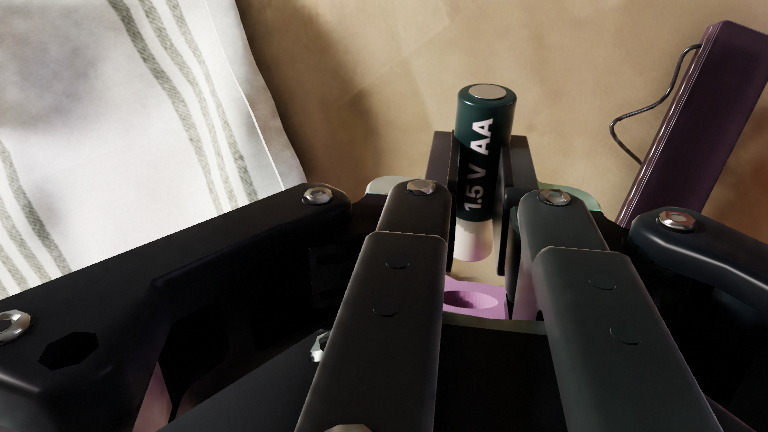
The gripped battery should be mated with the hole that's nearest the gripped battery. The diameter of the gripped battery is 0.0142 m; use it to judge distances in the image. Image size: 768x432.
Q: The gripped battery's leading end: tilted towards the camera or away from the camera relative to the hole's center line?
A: away
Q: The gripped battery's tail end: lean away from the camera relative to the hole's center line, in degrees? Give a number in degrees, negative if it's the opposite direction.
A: -30
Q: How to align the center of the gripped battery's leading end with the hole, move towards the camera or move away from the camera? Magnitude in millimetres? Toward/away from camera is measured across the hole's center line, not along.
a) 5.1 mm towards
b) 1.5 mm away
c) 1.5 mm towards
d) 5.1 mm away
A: d
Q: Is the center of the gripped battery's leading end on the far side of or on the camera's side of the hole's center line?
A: camera's side
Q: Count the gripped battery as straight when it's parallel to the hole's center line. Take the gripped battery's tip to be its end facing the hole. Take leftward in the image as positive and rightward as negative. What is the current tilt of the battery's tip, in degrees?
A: 3°
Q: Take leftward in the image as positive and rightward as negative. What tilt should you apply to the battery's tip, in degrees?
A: -3°
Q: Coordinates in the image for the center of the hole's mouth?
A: (466, 299)
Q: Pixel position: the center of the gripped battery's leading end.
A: (467, 250)
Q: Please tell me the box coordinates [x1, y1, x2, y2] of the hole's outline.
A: [435, 290, 497, 308]
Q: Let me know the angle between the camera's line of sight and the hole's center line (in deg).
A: 74 degrees
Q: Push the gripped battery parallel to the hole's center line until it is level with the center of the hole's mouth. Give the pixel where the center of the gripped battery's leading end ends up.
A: (464, 303)
